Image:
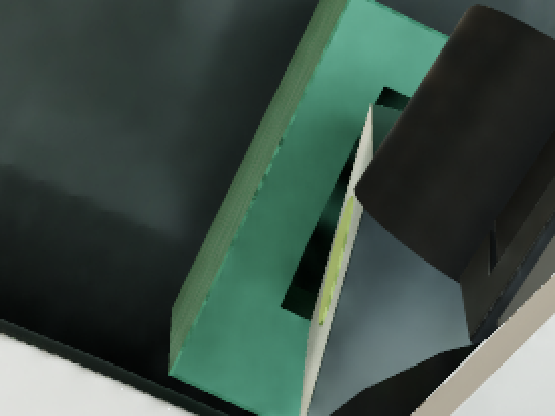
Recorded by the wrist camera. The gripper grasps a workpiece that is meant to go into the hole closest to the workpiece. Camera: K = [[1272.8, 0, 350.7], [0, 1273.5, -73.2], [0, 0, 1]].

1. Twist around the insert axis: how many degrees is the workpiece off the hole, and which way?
11°, counterclockwise
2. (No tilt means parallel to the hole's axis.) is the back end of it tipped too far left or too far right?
left
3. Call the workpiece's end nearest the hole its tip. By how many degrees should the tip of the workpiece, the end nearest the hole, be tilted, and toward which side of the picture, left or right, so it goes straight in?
8° to the left
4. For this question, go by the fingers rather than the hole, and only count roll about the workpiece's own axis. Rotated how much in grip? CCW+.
+16°
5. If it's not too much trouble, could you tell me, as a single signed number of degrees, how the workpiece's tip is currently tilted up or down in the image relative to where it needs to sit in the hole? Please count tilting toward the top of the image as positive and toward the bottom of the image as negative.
+8°
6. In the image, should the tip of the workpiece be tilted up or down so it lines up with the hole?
down
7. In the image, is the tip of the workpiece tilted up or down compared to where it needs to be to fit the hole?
up
